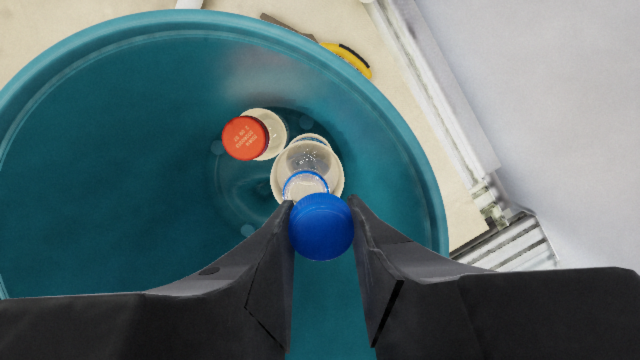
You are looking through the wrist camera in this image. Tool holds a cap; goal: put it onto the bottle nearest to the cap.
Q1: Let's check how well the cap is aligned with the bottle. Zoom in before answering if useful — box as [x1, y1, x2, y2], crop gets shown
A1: [260, 140, 400, 280]
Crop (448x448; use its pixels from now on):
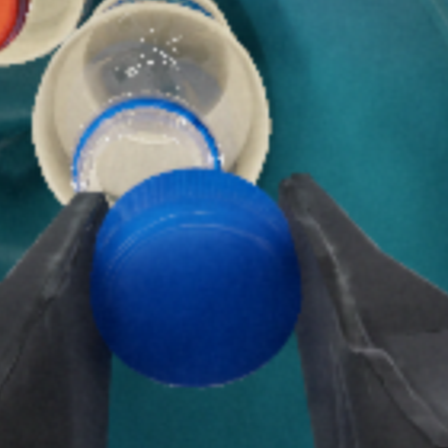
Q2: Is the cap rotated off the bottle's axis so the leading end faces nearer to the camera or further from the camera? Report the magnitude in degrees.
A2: nearer, 8.1°
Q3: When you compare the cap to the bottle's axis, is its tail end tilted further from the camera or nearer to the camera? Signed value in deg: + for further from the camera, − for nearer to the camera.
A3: +8.1
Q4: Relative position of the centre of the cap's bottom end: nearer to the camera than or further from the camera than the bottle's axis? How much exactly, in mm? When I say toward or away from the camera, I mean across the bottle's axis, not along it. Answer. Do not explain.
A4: further, 1.2 mm
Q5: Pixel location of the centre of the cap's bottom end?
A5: [194, 259]
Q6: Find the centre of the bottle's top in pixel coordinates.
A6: [145, 188]
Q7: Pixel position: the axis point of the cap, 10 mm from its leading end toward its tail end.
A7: [196, 293]
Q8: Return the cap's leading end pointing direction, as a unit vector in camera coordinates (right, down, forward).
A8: [-0.02, -0.34, 0.94]
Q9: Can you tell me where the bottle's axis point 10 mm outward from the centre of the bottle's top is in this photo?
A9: [143, 203]
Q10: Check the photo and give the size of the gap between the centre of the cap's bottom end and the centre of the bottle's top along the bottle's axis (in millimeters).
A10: 35.8 mm
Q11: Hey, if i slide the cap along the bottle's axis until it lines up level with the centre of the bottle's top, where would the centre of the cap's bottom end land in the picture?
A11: [189, 194]
